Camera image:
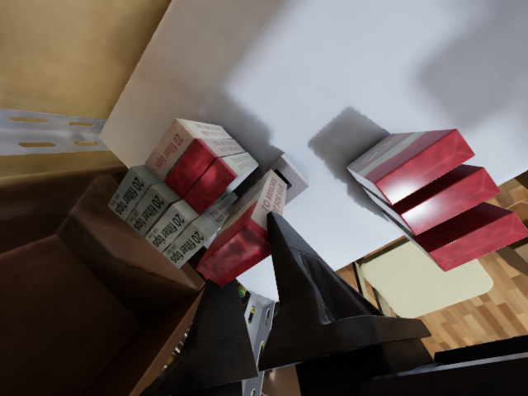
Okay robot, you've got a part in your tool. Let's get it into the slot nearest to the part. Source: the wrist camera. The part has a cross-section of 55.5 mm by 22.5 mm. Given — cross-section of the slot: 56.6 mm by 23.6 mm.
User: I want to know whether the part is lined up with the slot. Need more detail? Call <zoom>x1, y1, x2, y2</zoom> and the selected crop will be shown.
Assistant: <zoom>190, 140, 340, 290</zoom>
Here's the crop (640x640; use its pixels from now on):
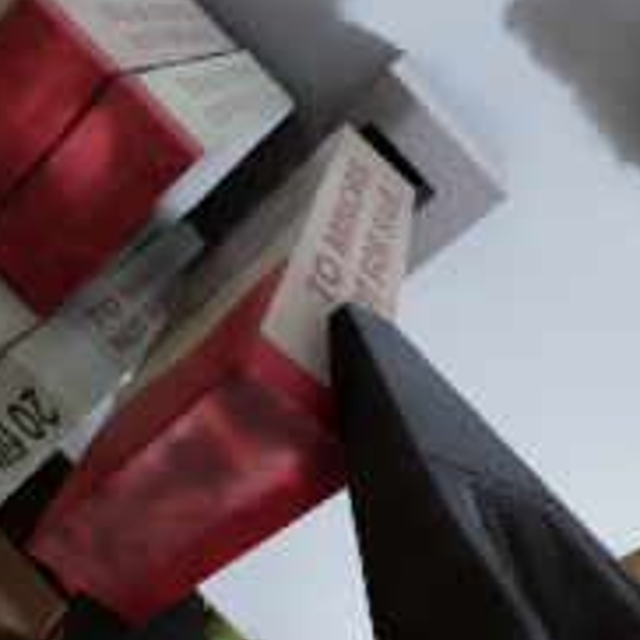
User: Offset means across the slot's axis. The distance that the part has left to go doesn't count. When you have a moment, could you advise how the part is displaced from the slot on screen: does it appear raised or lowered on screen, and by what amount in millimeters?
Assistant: Raised, 2.3 mm
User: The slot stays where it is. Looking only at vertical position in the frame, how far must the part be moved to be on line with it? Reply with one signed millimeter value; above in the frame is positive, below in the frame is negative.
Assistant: -2.3 mm
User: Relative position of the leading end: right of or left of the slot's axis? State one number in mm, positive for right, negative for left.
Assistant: -3.3
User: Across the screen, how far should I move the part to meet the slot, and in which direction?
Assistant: 3.3 mm to the right
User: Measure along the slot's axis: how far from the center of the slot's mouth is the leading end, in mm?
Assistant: Hard to tell from this far: roughly 0 to 13 mm. A closer look would settle it.
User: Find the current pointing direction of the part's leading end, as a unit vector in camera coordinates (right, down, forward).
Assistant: [0.17, -0.47, 0.86]
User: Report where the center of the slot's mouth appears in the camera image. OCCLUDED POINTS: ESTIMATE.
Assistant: x=319, y=232
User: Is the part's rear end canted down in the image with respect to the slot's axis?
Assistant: yes
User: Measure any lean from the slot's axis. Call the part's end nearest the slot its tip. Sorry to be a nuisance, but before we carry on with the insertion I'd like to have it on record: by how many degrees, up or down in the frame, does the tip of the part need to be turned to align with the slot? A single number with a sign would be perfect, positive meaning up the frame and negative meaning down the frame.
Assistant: -10°
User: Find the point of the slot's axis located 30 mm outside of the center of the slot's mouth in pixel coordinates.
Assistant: x=291, y=272
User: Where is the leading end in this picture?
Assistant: x=300, y=229
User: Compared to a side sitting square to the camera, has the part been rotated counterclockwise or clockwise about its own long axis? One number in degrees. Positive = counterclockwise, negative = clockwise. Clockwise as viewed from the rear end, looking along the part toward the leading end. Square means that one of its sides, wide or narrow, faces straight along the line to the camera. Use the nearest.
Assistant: -22
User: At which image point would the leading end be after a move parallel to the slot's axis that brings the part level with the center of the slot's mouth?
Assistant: x=306, y=222
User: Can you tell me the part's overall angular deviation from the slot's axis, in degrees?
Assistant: 11
